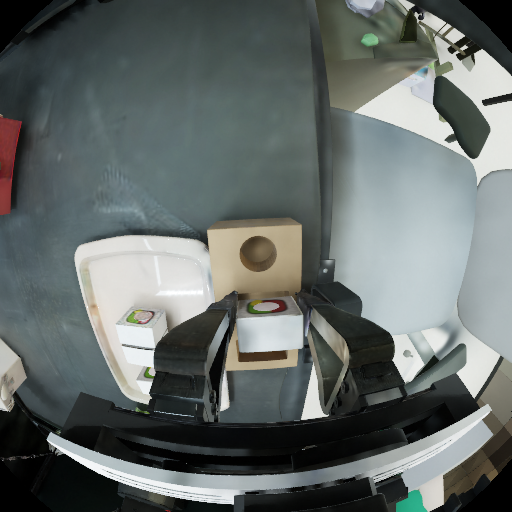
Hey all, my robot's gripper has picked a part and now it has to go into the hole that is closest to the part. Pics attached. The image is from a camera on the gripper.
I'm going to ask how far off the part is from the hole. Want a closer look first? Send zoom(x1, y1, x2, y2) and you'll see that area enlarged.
zoom(190, 260, 330, 400)
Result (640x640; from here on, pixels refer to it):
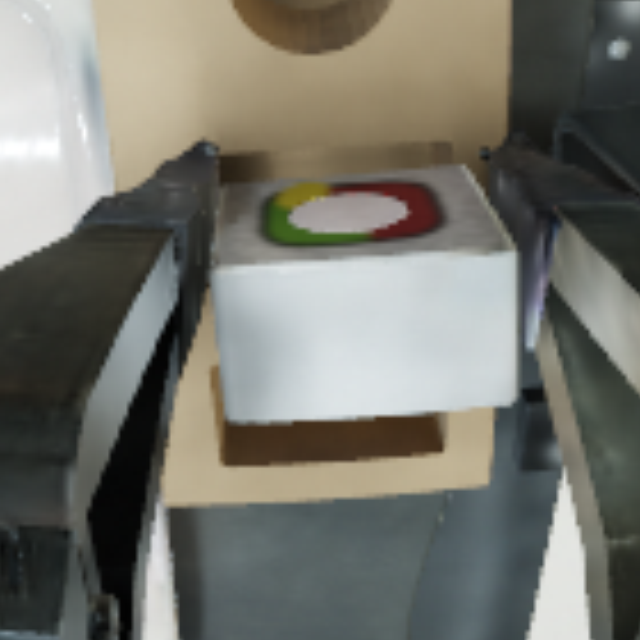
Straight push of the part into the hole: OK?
No. Tilt the part's back end 9° further from the camera, pivoting on its leading end. Move the part 0.0034 m to the left and 0.0023 m nearer to the camera. Then slide it straight in.
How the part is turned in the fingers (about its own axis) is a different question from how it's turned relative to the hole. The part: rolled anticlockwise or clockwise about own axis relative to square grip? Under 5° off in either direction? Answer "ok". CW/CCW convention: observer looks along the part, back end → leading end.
ok
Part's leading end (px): (347, 237)
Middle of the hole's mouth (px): (323, 218)
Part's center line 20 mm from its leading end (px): (356, 289)
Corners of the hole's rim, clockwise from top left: (185, 155), (453, 139), (451, 274), (199, 290)
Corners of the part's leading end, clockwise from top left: (219, 181), (467, 161), (470, 288), (231, 307)
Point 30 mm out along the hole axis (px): (335, 330)
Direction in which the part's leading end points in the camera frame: [-0.02, -0.12, 0.99]
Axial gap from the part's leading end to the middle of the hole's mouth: 0.0028 m
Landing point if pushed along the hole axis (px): (346, 228)
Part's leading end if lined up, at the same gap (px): (324, 227)
